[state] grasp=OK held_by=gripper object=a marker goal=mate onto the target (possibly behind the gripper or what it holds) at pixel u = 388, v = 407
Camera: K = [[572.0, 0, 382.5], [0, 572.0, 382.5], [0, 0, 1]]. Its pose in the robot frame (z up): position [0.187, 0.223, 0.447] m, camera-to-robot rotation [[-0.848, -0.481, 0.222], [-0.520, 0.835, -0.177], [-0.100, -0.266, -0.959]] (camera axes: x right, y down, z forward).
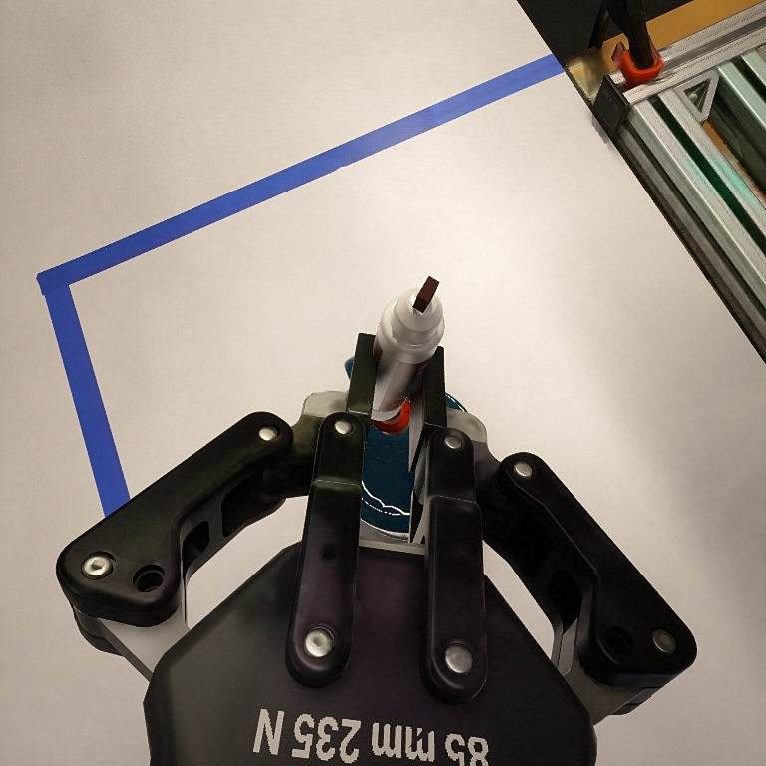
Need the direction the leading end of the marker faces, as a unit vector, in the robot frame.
[0.18, 0.10, -0.98]
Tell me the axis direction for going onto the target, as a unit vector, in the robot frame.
[0.00, 0.00, -1.00]
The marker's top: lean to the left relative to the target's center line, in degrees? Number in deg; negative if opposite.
-12
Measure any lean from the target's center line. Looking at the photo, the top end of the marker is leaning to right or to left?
right
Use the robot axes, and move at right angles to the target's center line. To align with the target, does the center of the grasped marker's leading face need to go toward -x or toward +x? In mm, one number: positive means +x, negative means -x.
-4.5
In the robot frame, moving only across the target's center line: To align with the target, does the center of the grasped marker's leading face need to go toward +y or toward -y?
+y
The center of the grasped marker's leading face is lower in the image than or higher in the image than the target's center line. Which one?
higher
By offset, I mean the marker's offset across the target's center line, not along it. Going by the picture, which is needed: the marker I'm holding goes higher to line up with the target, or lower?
lower
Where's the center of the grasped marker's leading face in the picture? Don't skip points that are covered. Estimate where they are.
[380, 399]
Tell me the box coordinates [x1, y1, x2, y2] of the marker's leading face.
[358, 378, 401, 420]
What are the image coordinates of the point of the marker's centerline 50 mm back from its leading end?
[395, 365]
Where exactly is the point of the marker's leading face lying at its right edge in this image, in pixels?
[401, 400]
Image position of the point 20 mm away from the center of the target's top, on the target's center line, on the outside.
[384, 396]
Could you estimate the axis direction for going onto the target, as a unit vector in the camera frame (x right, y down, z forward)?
[0.10, 0.27, 0.96]
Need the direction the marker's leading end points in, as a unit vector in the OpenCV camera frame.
[-0.10, 0.25, 0.96]
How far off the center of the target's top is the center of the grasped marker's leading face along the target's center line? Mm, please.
Can't tell exactly when looking along the axis: roughly 0 to 13 mm. A look from the side would settle it.
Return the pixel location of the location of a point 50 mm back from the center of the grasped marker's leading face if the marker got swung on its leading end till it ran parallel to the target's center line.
[364, 364]
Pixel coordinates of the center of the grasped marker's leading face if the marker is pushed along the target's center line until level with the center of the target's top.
[380, 400]
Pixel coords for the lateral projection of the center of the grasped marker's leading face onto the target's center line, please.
[388, 406]
